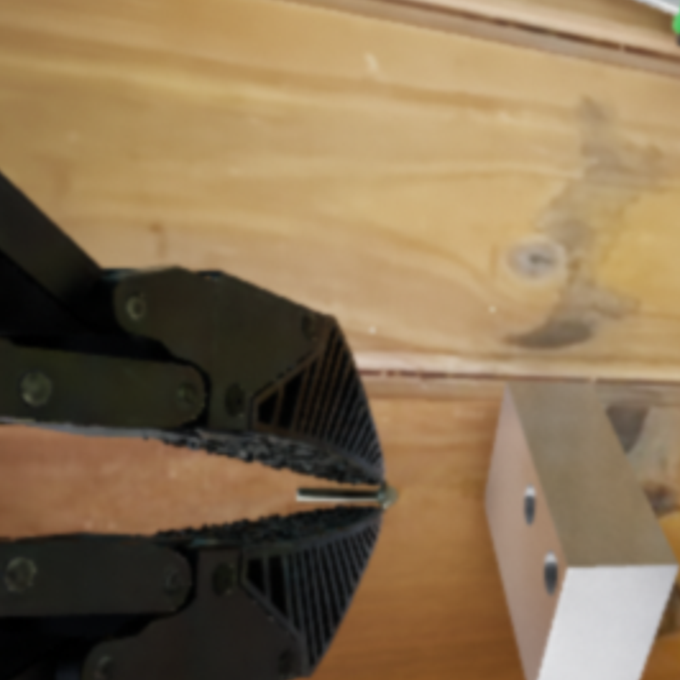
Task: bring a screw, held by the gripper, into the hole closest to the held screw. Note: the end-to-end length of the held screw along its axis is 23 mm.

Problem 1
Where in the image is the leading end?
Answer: (398, 496)
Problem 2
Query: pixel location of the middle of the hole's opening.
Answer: (529, 504)
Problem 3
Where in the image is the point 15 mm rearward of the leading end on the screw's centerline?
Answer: (332, 495)
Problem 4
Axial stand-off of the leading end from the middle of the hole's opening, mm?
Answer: 33.7 mm
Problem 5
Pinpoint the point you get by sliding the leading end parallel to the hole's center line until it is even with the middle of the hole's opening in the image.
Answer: (533, 497)
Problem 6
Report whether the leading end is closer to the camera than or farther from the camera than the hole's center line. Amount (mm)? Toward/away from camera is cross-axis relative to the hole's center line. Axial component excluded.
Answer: Can't tell exactly from this view: somewhere between 8.0 mm closer and 4.0 mm farther. I'd look again from closer, or from another side.
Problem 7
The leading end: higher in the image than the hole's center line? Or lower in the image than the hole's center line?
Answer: higher
